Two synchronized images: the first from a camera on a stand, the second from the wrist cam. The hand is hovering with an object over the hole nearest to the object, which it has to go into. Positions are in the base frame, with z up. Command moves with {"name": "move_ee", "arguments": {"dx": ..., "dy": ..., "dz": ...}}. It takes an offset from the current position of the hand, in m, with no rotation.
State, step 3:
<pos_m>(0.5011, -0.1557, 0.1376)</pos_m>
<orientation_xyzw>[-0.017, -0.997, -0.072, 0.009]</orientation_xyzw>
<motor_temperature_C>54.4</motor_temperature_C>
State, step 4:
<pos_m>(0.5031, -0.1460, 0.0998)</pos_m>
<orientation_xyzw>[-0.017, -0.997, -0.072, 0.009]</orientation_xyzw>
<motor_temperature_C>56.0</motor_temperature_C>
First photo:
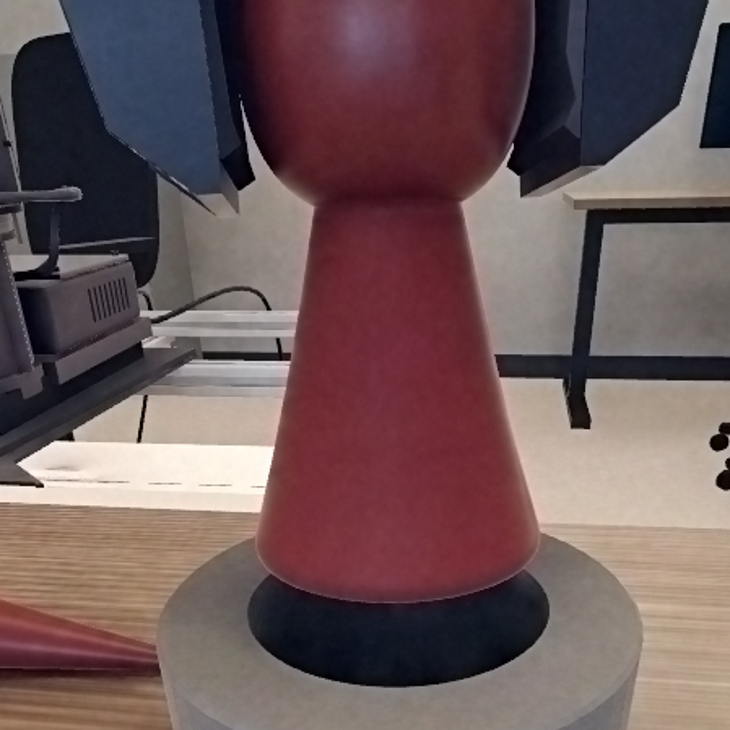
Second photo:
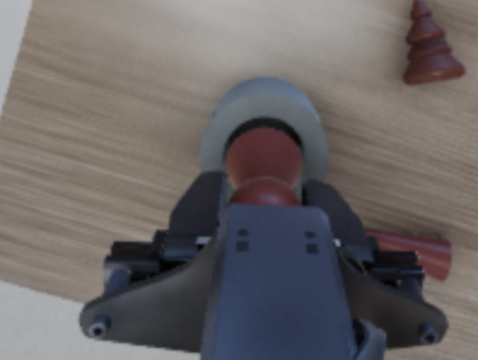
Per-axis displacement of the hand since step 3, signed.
(0.0020, 0.0097, -0.0378)

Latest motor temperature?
56.0 C
